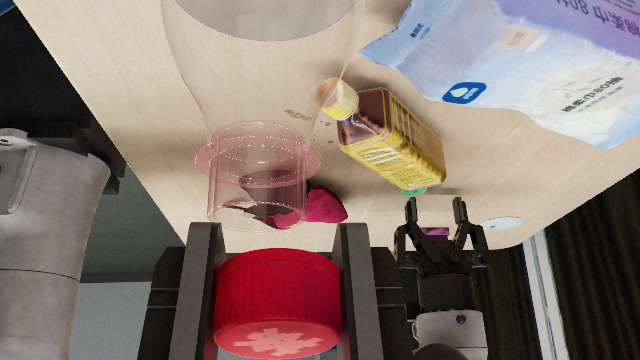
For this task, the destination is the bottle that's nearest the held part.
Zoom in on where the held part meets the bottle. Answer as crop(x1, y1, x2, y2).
crop(160, 130, 390, 360)
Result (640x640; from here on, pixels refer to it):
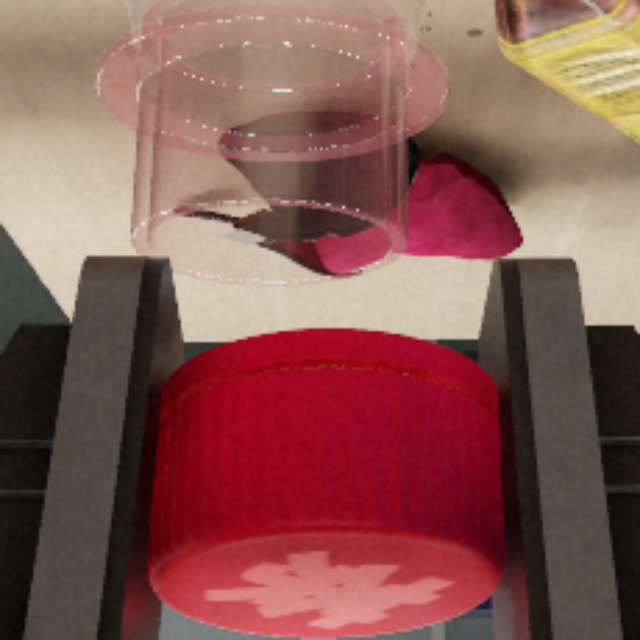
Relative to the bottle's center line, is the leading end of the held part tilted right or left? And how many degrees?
Right, 0.8°
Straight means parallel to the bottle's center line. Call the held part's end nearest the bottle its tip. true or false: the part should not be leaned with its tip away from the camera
true
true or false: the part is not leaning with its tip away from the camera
false
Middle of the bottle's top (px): (270, 247)
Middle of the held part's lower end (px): (331, 404)
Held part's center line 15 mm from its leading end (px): (328, 576)
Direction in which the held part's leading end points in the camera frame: [-0.03, -0.82, 0.57]
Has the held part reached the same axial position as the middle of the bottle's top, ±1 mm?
No
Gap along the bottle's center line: 14.3 mm
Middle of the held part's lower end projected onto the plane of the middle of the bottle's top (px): (331, 248)
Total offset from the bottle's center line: 5.5 mm
